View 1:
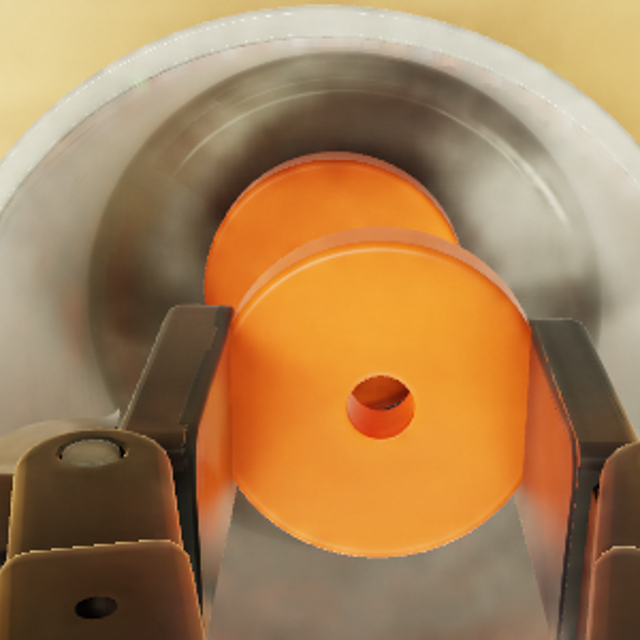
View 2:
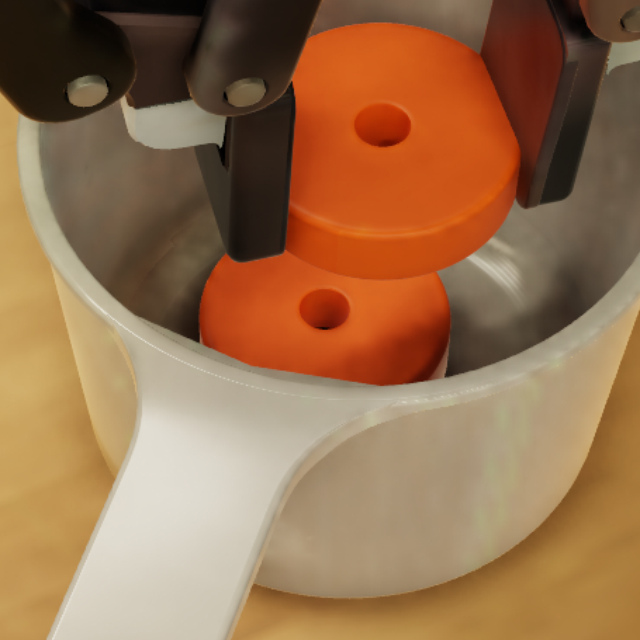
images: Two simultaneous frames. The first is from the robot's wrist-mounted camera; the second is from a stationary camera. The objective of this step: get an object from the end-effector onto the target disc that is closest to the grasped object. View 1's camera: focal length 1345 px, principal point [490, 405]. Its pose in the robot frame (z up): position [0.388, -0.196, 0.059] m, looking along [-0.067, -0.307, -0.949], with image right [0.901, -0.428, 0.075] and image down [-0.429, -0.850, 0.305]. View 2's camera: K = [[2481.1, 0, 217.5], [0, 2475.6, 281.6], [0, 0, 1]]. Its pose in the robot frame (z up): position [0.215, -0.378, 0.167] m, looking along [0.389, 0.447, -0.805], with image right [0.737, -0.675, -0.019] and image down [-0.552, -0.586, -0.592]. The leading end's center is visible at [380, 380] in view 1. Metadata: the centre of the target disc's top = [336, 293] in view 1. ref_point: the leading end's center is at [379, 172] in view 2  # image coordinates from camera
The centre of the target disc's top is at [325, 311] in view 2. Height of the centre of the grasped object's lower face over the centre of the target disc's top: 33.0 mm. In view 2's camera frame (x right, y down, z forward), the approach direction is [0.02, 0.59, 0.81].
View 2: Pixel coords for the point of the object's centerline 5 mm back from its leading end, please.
[381, 148]
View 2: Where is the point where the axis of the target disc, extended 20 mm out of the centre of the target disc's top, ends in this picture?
[327, 227]
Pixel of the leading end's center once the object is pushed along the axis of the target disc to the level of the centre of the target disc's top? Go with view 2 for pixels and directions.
[371, 316]
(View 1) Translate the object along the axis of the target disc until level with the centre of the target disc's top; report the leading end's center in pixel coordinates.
[381, 312]
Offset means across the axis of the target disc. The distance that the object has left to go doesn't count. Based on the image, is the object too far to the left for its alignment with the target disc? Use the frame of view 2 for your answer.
No
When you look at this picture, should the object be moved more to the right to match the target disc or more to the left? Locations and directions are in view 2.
left
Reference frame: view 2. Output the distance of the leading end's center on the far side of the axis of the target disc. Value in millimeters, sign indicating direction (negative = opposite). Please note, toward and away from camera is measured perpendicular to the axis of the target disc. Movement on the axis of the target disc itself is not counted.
-0.4
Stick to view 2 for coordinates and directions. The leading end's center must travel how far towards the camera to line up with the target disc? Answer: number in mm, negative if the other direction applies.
-0.4
